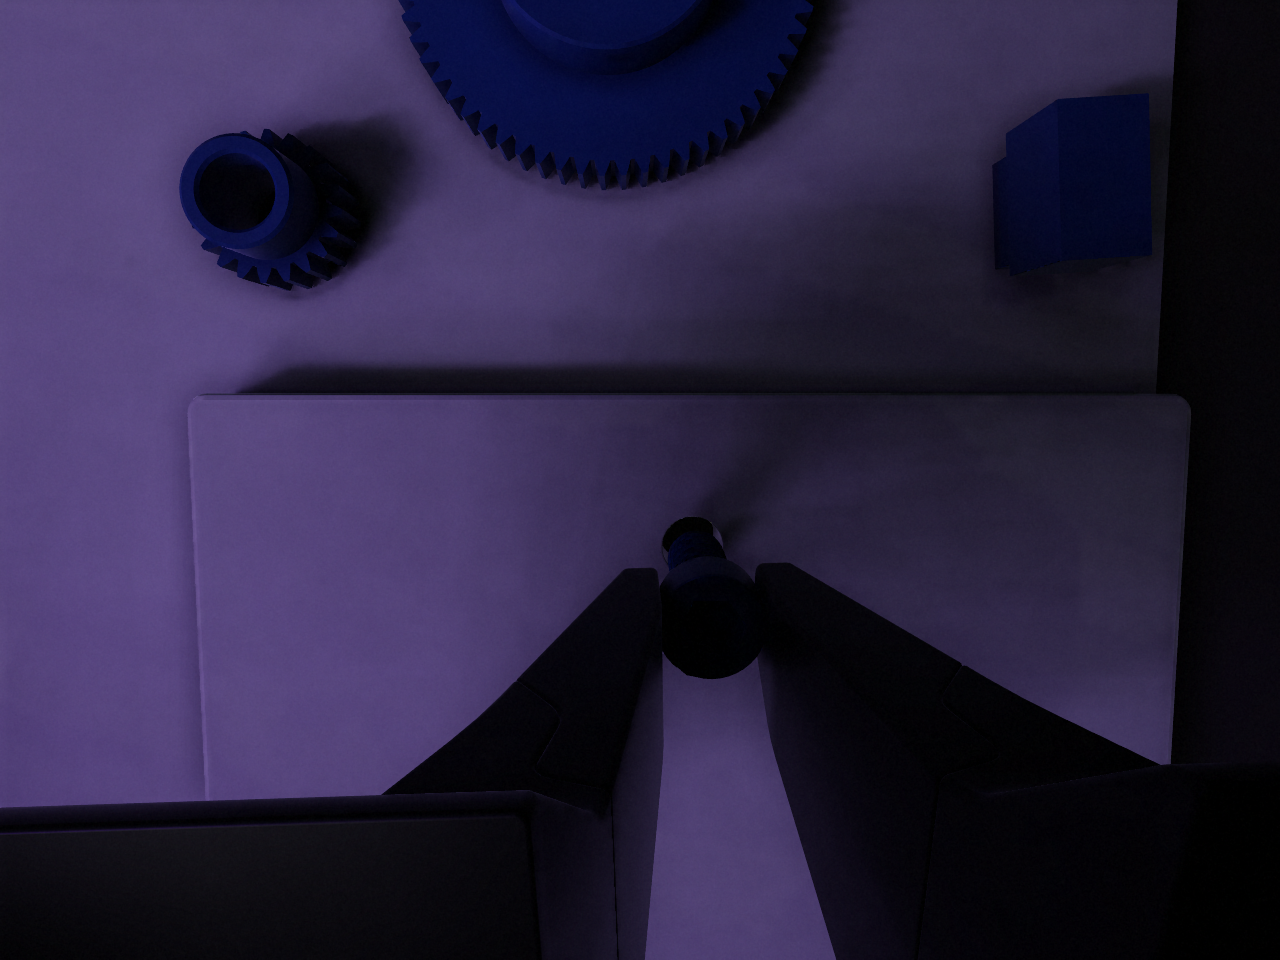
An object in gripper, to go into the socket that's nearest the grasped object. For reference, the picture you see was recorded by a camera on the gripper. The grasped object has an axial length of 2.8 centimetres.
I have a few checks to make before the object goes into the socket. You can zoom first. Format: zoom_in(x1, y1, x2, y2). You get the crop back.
zoom_in(620, 480, 780, 640)
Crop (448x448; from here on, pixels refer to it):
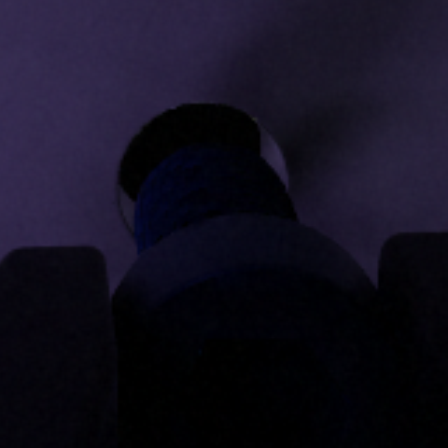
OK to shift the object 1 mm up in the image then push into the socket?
No. Tilt the object's rear end 6° up in the image, pivoting on its leading end. Then make that move, and push it straight in.
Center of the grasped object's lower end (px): (211, 214)
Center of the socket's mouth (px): (203, 186)
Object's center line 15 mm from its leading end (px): (233, 305)
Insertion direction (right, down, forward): [-0.02, -0.10, 1.00]
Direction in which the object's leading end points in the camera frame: [-0.01, -0.19, 0.98]
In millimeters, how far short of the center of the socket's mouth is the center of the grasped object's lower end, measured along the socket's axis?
Can't tell exactly from nearly end-on: roughly 0 to 14 mm. A look from the side would settle it.
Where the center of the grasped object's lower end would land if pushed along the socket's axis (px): (203, 197)
